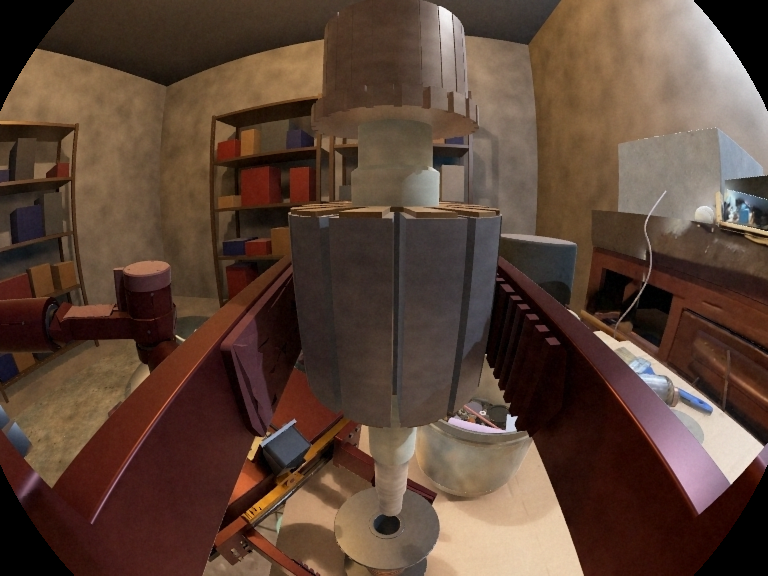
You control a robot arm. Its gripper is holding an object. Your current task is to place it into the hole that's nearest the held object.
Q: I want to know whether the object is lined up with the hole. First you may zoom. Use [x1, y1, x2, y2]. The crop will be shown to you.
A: [310, 436, 450, 576]
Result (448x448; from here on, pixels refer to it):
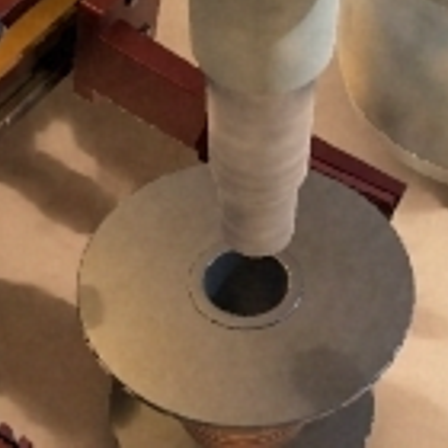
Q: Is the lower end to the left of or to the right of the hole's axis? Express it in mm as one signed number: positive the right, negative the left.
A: 1.4
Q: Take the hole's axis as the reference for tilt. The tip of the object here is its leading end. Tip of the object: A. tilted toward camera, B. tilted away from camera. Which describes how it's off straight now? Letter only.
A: B
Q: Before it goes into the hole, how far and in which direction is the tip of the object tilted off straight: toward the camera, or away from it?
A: 4° away from the camera
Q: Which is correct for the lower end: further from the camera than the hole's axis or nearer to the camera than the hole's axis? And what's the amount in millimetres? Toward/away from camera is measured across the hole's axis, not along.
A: nearer, 6.9 mm
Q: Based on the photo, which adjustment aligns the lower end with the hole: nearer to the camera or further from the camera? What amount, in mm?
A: further, 6.9 mm
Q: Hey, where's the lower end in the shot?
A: [257, 229]
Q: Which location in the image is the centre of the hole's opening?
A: [246, 281]
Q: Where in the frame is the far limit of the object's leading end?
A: [258, 200]
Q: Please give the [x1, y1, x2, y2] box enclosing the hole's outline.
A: [203, 248, 288, 315]
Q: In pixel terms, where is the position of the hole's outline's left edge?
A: [203, 280]
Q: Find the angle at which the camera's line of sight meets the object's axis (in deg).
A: 27°
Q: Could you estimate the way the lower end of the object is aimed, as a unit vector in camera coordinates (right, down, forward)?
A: [0.00, 0.94, 0.33]
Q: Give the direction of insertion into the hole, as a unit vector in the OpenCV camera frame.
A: [0.00, 0.96, 0.27]
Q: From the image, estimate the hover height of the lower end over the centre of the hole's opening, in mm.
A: 29.5 mm
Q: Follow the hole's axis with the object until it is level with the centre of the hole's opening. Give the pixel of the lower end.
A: [253, 316]
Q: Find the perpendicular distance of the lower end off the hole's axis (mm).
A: 7.0 mm
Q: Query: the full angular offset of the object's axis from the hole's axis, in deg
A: 4°
